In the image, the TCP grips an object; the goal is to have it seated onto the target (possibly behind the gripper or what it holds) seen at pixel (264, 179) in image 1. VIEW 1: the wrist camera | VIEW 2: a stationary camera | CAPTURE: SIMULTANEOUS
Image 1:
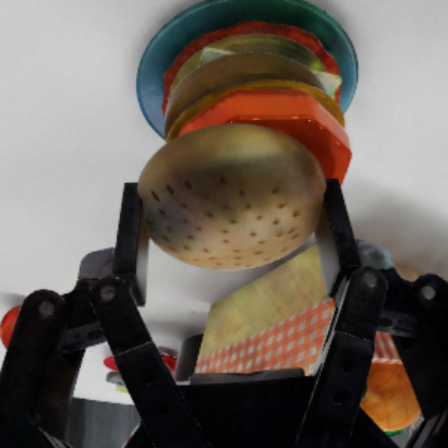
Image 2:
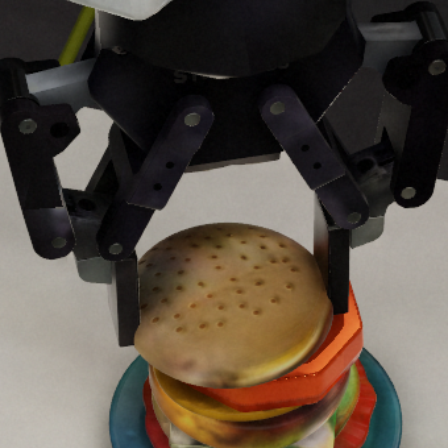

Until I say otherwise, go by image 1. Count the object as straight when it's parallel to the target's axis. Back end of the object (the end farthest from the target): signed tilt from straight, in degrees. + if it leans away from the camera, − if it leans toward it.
-4°
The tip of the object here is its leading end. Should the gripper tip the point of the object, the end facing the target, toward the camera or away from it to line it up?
Toward the camera
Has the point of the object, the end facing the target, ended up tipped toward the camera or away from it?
Away from it
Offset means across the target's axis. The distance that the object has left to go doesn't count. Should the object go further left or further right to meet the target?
right
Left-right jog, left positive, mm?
-13 mm
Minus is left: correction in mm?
13 mm
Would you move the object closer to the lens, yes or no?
Yes
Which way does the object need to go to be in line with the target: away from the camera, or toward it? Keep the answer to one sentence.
It needs to go toward the camera.
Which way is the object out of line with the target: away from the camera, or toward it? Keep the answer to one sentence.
It is out of line away from the camera.
